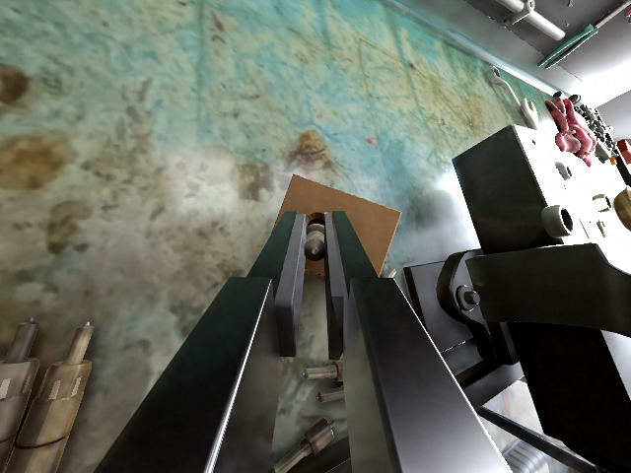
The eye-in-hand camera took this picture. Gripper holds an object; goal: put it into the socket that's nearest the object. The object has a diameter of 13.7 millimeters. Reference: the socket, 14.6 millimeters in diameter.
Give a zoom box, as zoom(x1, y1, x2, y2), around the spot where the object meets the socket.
zoom(280, 190, 380, 290)
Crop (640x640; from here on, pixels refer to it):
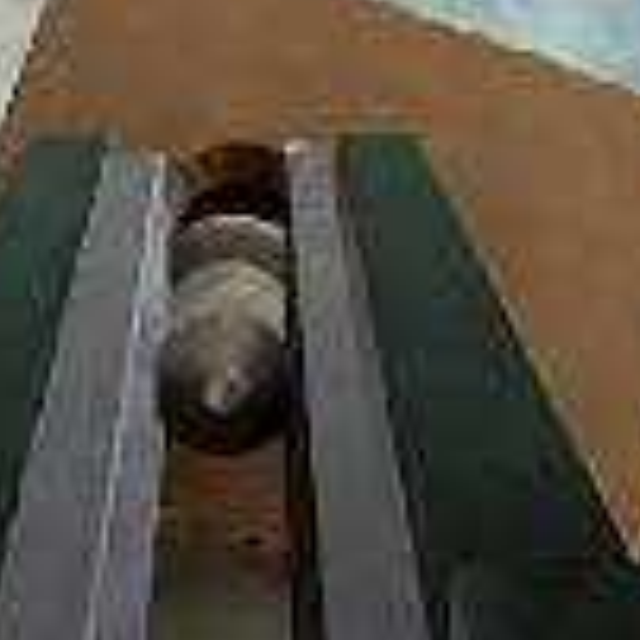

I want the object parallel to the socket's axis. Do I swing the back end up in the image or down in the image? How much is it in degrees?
up, 7°

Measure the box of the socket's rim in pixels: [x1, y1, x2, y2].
[148, 142, 329, 323]

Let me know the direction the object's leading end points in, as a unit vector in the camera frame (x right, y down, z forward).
[0.01, -0.08, 1.00]

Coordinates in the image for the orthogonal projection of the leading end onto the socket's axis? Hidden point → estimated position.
[238, 226]

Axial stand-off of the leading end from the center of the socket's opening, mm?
Unclear when looking along the axis: roughly 0 to 10 mm. A look from the side would help.

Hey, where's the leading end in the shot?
[232, 305]

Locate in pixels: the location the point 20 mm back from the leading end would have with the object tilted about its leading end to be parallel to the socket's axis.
[228, 296]

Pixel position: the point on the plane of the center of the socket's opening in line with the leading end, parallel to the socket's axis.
[233, 307]

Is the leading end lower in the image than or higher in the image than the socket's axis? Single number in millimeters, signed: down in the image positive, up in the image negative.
+6.1

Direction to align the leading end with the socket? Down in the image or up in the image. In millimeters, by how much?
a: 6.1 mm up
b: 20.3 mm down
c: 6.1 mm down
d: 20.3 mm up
a

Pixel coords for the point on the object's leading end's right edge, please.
[323, 305]

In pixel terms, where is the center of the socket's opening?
[239, 232]
